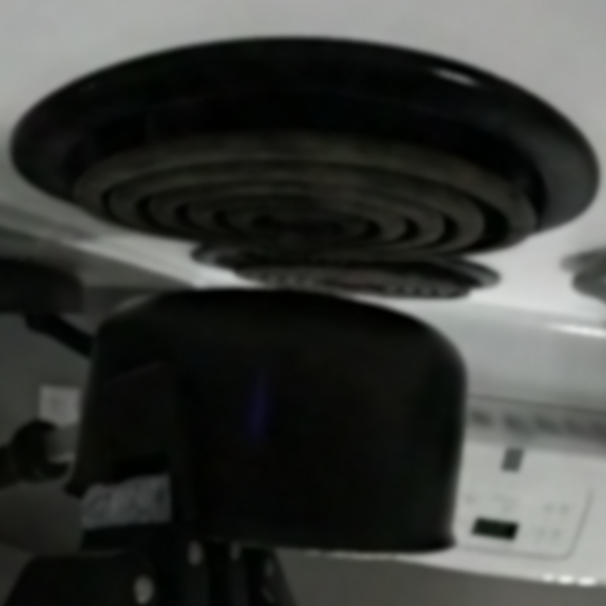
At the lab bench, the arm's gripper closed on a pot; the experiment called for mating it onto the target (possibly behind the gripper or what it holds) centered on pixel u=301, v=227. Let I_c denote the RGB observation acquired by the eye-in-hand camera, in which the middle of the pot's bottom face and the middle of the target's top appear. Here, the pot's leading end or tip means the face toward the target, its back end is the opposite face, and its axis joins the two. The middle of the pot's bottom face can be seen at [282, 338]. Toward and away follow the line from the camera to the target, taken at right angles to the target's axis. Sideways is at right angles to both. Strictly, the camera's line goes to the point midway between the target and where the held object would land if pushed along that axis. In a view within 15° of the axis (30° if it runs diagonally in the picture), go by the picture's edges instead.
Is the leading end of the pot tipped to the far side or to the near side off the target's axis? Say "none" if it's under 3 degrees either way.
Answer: Far side
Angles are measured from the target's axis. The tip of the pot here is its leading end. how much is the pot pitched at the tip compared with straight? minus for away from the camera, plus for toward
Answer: -14.1°
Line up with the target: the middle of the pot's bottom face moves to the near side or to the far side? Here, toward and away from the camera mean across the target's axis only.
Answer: Near side
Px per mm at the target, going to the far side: 0.6
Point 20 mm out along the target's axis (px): [299, 286]
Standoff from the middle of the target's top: 38.3 mm
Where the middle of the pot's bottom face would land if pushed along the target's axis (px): [288, 234]
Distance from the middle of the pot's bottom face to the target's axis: 14.8 mm
